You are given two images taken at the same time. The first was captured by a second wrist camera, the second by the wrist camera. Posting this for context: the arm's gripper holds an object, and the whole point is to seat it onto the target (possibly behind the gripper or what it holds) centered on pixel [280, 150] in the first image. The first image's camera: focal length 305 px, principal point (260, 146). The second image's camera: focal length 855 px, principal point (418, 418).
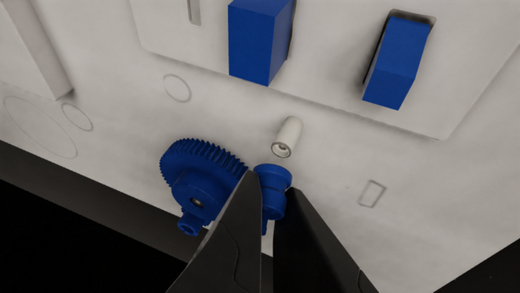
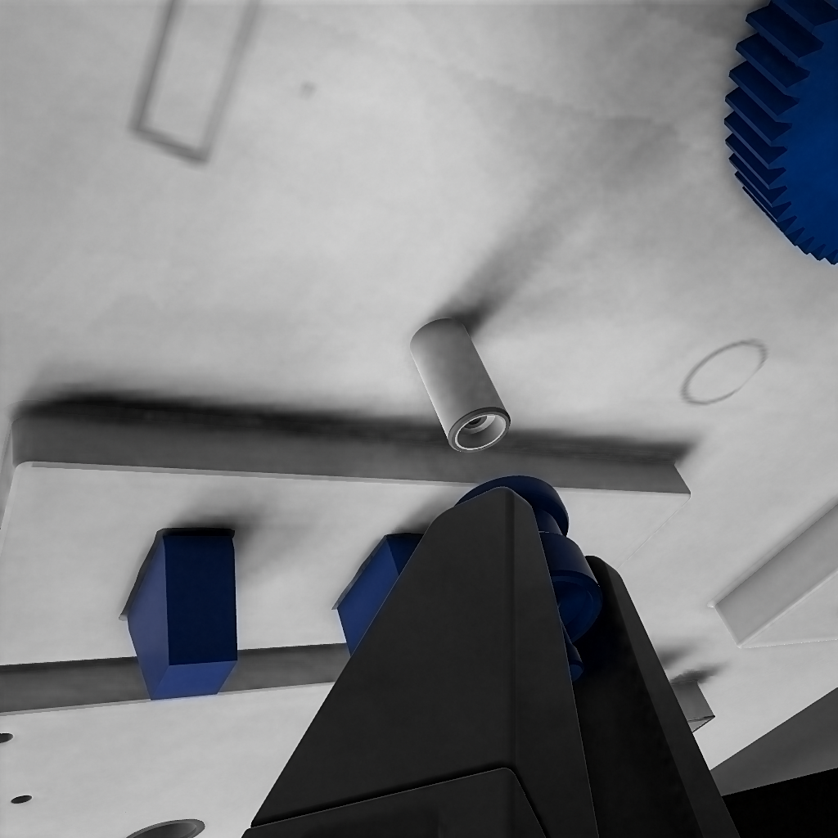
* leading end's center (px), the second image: (502, 520)
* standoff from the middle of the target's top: 12.6 mm
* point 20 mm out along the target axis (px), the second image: (542, 565)
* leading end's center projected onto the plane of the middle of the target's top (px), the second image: (466, 439)
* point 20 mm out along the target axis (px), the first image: (261, 190)
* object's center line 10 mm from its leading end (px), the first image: (267, 198)
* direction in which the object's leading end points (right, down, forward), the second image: [-0.21, -0.59, 0.78]
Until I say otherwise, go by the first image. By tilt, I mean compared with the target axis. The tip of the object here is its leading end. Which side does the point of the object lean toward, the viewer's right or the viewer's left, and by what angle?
The viewer's left, 13°
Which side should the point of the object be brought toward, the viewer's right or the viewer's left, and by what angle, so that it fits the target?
The viewer's right, 13°
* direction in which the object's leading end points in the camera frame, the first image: [0.20, -0.83, 0.52]
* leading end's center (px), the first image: (272, 173)
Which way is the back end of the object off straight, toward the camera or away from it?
Away from the camera, by 8°.
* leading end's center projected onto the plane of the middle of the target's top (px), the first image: (284, 149)
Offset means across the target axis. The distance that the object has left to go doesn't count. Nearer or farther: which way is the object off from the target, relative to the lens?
Nearer
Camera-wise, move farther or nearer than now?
Farther
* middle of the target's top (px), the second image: (480, 432)
